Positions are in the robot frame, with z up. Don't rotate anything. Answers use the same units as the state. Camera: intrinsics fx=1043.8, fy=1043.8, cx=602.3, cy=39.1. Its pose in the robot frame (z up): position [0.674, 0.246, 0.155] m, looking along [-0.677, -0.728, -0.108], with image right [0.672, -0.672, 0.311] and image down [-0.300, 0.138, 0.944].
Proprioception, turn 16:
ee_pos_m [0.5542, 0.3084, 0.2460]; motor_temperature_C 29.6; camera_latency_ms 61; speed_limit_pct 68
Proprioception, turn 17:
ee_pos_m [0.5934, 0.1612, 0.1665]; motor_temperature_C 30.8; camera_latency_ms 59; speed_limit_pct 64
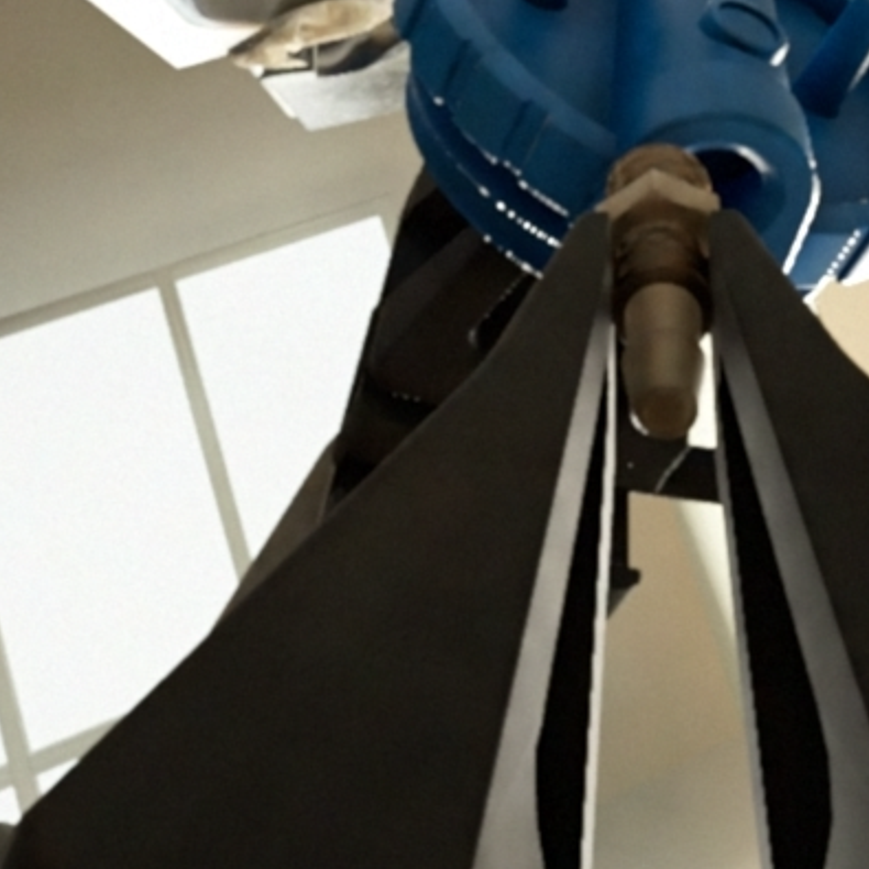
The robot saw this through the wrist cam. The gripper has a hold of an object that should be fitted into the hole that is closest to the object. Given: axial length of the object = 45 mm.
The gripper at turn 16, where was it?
[0.5542, 0.3084, 0.2460]

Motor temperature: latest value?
30.8 C

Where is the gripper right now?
[0.5934, 0.1612, 0.1665]
